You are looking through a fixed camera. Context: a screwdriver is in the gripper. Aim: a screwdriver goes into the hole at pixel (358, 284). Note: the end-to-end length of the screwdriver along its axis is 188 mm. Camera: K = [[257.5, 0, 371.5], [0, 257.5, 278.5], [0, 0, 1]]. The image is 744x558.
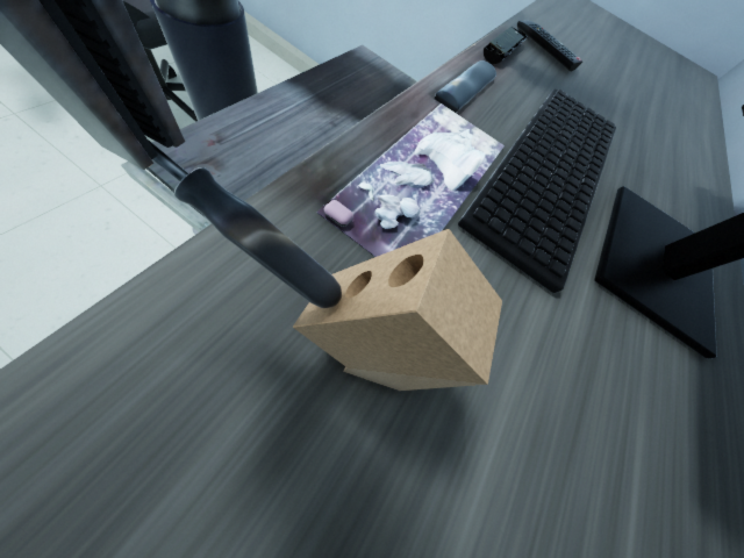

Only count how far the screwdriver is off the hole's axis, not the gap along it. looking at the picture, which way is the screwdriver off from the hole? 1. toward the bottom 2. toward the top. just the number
1

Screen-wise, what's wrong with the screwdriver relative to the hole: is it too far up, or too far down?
It's too far down on the screen.

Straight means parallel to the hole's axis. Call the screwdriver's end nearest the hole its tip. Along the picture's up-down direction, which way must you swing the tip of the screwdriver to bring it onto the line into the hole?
Downward

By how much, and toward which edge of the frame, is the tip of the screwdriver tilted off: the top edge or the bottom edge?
2° toward the top edge

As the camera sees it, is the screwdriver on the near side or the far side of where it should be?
the far side
